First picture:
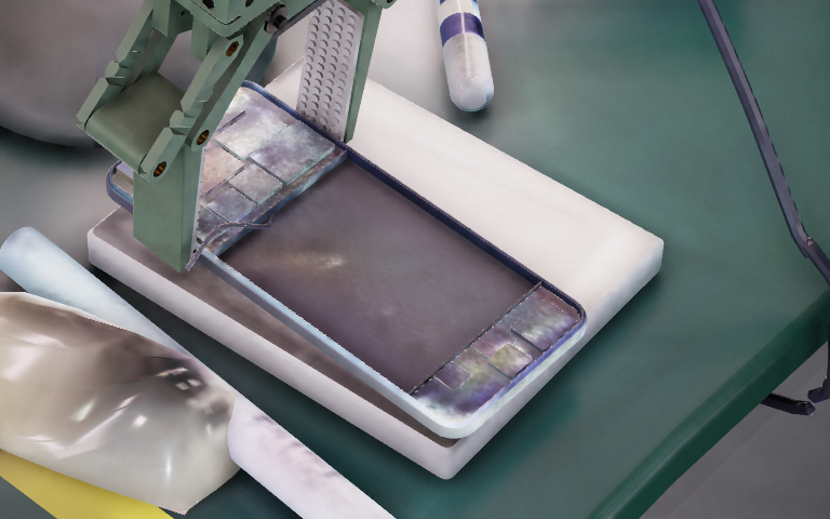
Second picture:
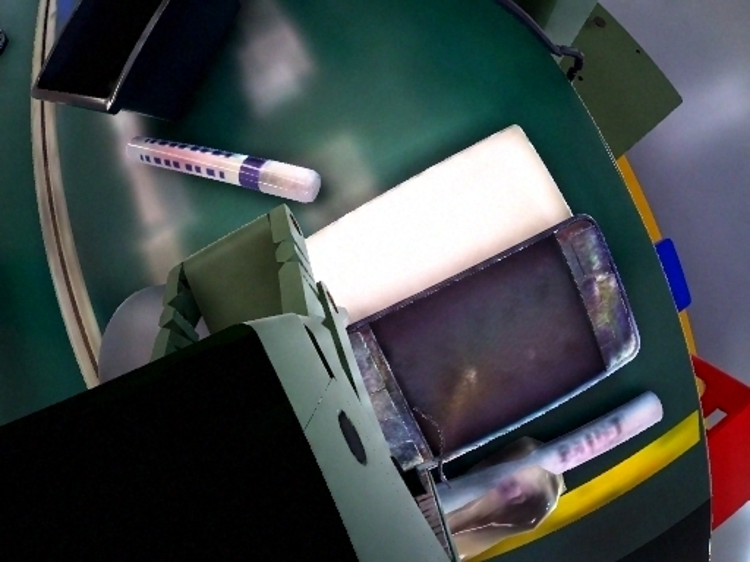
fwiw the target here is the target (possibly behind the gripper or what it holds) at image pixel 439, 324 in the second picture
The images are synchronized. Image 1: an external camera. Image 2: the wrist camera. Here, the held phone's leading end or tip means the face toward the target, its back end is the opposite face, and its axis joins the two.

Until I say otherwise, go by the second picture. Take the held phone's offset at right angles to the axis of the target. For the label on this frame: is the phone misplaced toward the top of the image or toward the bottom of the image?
Bottom
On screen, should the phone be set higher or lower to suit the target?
higher
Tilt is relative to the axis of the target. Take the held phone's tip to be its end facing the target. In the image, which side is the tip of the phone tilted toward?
Left
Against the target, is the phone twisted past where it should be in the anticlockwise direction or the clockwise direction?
clockwise
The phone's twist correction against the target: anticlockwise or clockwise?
The twist correction is anticlockwise.
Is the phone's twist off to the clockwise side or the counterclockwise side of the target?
clockwise
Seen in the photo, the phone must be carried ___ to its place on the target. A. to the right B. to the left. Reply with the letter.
B
